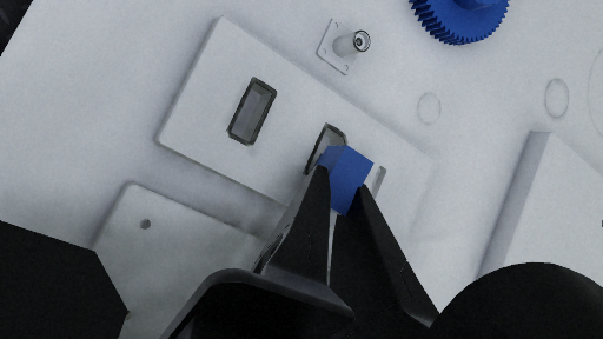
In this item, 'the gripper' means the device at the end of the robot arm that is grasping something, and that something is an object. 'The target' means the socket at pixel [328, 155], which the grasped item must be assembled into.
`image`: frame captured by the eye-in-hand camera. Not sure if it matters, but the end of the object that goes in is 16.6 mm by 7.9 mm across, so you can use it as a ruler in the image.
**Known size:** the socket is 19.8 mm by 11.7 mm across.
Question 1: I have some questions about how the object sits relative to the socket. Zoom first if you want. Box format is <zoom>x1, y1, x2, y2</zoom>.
<zoom>260, 90, 410, 240</zoom>
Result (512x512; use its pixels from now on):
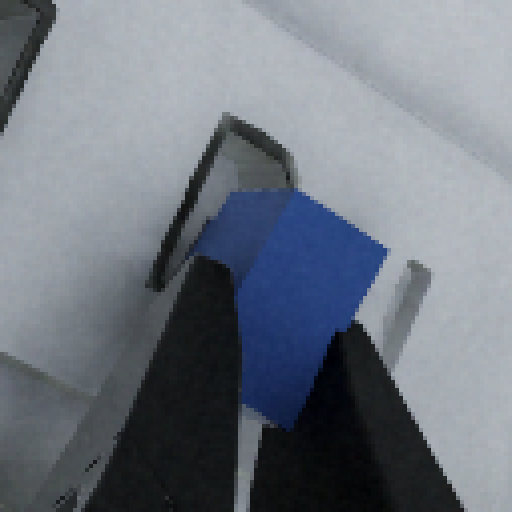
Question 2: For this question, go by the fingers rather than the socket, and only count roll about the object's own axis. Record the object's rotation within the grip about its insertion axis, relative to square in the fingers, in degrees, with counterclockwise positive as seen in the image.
-8°
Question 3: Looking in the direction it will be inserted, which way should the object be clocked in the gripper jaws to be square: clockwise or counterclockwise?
Counterclockwise
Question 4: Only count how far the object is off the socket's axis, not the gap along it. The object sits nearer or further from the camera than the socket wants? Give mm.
Nearer, 5.6 mm.
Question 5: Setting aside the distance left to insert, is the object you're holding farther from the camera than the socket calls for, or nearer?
Nearer
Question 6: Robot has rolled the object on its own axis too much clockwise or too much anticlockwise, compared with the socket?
clockwise
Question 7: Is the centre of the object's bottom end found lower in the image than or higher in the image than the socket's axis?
lower
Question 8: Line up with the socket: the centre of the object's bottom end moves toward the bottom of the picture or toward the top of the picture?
up
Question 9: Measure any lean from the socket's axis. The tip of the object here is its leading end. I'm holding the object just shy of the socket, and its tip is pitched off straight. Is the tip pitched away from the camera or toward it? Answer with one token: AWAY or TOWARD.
AWAY
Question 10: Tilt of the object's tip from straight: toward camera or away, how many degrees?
Away, 11°
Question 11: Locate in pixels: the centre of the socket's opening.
(232, 224)
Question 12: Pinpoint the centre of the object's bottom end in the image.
(199, 297)
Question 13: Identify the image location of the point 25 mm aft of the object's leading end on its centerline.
(289, 309)
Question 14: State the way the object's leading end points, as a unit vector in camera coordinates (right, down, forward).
[-0.32, -0.03, 0.95]
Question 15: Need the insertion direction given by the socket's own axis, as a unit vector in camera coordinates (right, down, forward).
[-0.49, -0.07, 0.87]
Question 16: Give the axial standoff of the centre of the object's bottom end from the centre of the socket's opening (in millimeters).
3.6 mm
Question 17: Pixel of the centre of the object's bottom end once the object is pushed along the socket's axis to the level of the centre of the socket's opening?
(183, 294)
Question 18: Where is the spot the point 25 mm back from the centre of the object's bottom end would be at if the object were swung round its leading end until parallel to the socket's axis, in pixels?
(330, 317)
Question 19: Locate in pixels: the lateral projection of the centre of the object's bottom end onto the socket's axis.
(249, 226)
